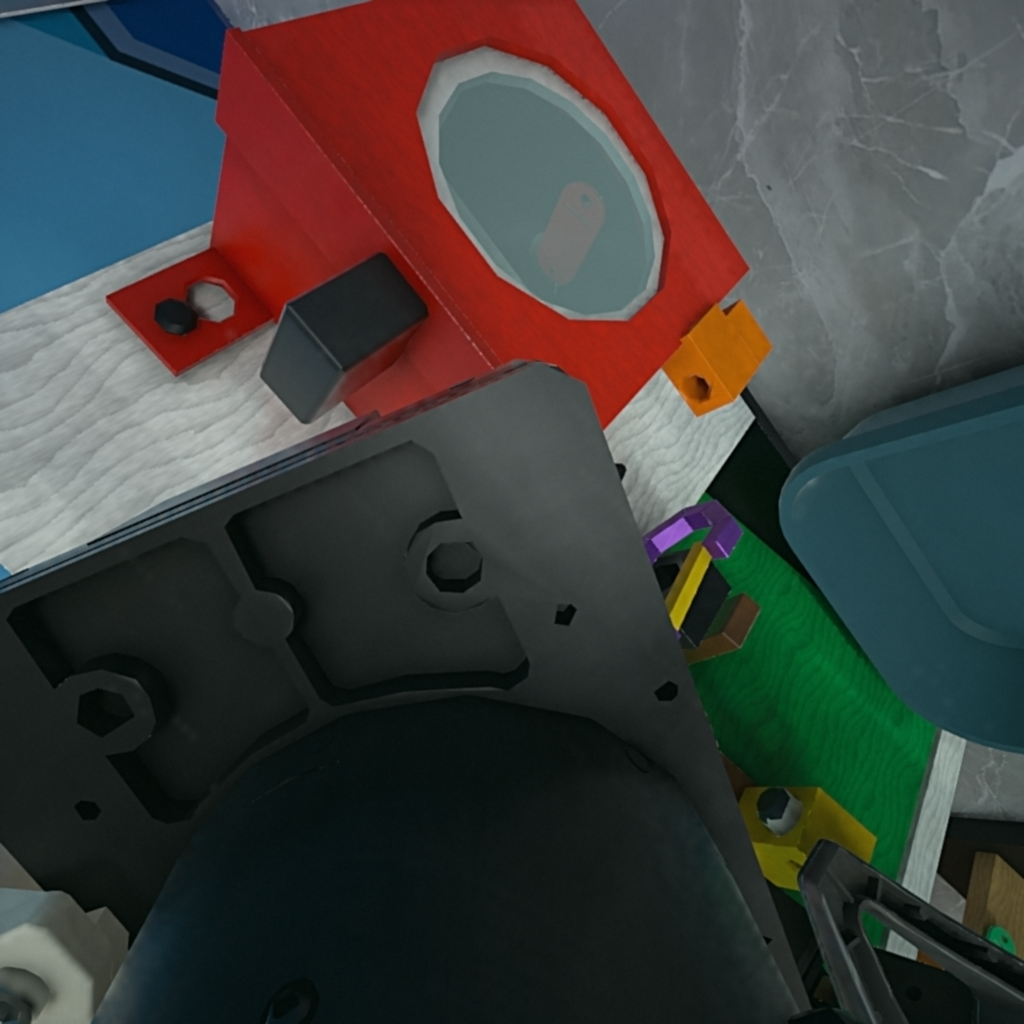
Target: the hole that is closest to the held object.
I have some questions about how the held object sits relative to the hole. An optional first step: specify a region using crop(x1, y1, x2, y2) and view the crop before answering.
crop(580, 330, 750, 500)
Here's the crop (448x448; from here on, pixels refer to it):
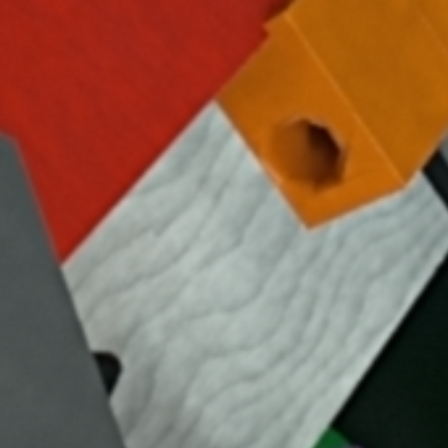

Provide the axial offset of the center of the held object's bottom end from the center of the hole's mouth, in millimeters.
47

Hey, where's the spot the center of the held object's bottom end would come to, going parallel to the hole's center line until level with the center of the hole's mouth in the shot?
(286, 155)

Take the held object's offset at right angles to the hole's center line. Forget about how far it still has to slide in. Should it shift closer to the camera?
Yes

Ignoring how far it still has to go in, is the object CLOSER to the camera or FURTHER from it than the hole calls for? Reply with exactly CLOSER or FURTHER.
FURTHER

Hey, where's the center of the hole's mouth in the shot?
(303, 155)

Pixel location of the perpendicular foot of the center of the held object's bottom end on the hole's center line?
(131, 364)

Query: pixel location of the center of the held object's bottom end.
(113, 362)

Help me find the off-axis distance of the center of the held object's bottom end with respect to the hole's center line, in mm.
2
